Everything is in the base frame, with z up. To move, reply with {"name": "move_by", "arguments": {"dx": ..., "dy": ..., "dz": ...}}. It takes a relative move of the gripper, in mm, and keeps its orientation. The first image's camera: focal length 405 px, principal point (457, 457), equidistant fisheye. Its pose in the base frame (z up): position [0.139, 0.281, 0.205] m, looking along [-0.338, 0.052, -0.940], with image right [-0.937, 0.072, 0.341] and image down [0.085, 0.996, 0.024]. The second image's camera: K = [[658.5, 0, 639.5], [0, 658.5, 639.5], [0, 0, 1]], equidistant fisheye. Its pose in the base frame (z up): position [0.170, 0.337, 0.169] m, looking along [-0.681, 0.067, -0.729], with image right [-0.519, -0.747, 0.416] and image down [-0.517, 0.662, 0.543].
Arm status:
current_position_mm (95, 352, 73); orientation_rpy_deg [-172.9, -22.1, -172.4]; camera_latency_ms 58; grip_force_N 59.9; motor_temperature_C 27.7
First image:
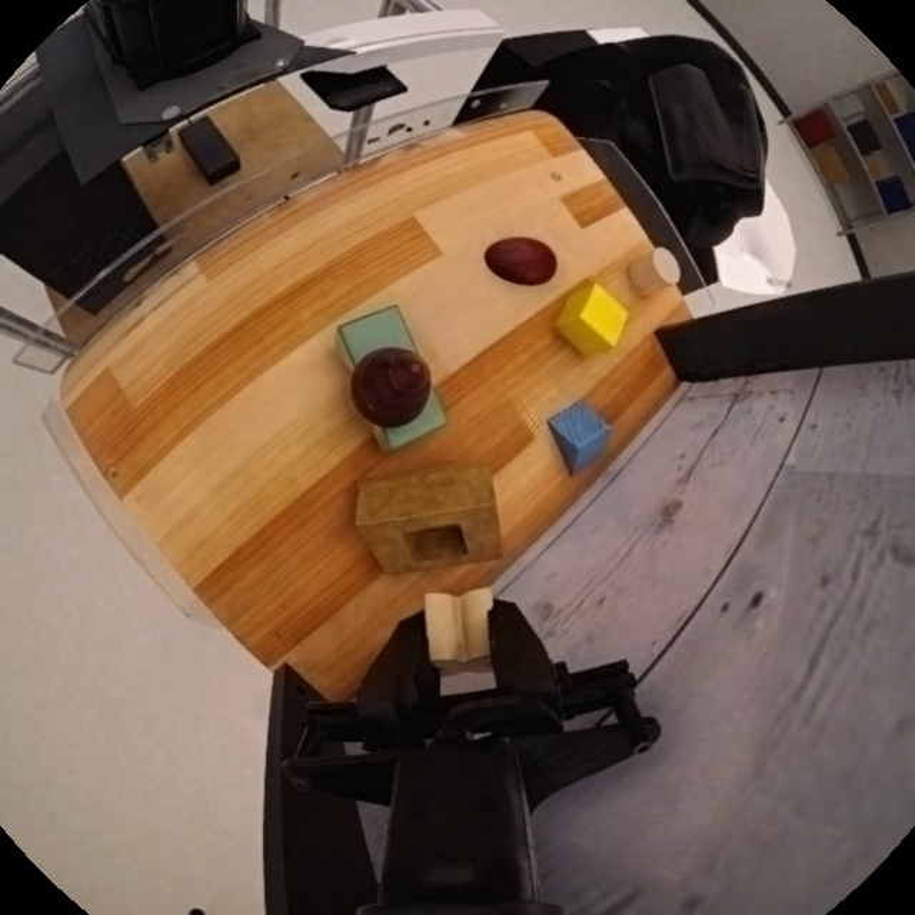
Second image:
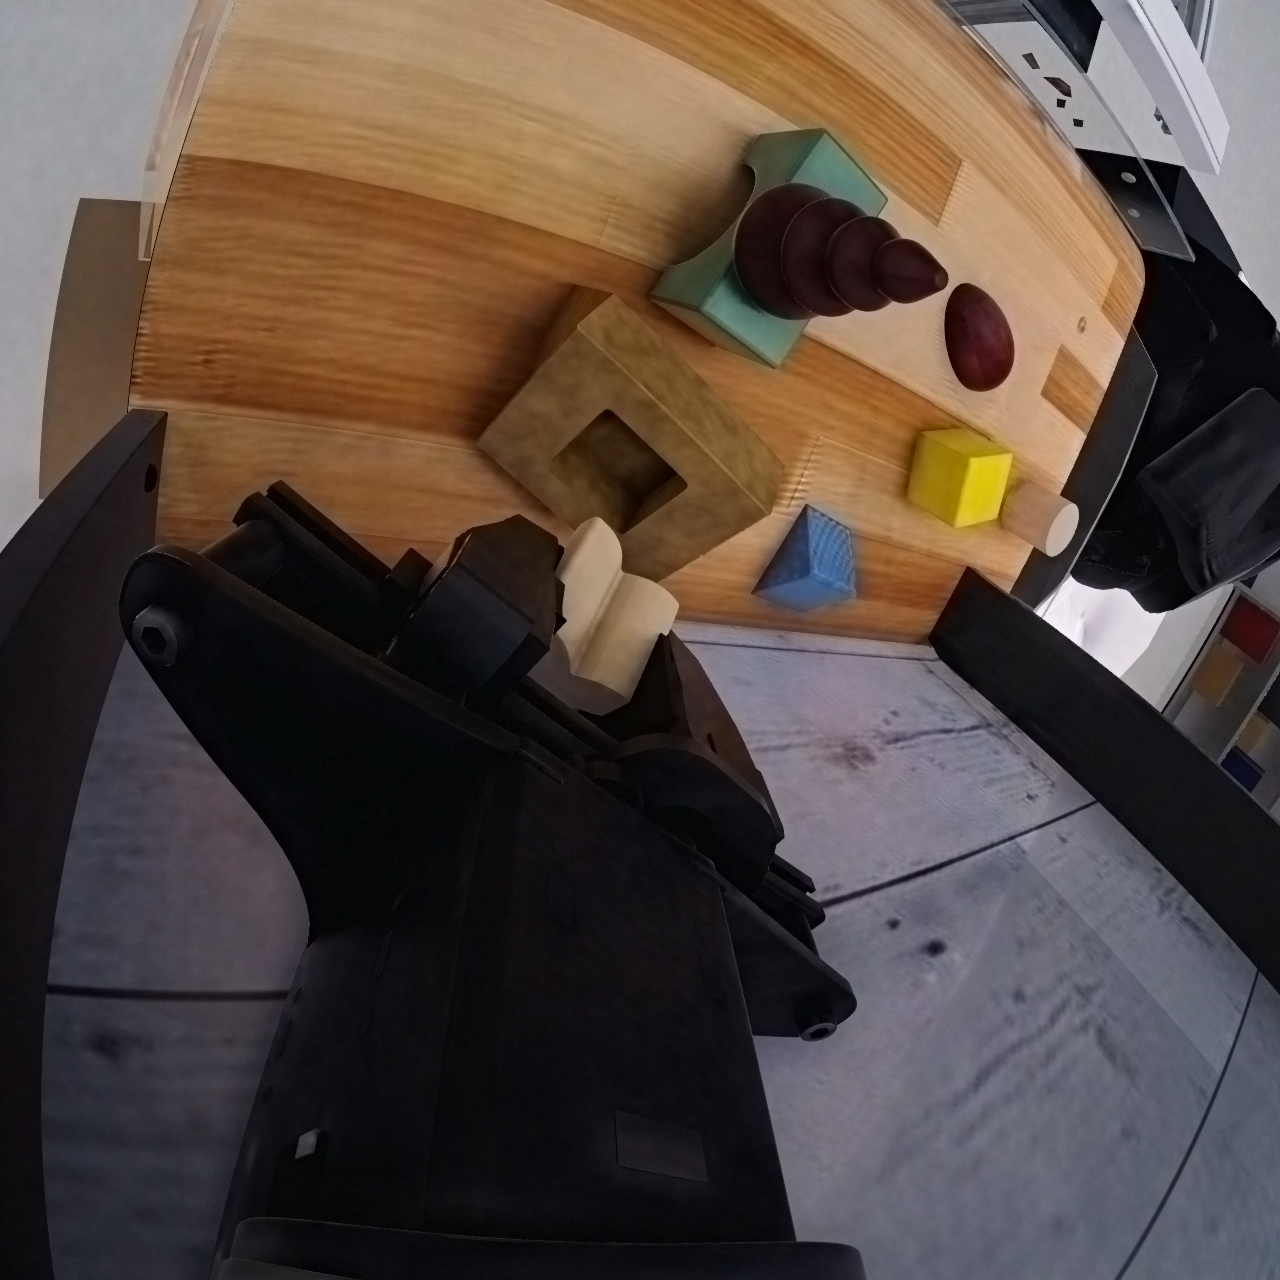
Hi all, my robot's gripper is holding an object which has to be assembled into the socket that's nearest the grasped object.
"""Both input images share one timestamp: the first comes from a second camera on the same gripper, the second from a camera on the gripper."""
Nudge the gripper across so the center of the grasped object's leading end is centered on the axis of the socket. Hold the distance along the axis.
{"name": "move_by", "arguments": {"dx": 6, "dy": 3, "dz": -5}}

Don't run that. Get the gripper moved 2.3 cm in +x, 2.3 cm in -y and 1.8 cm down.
{"name": "move_by", "arguments": {"dx": 23, "dy": -23, "dz": -18}}
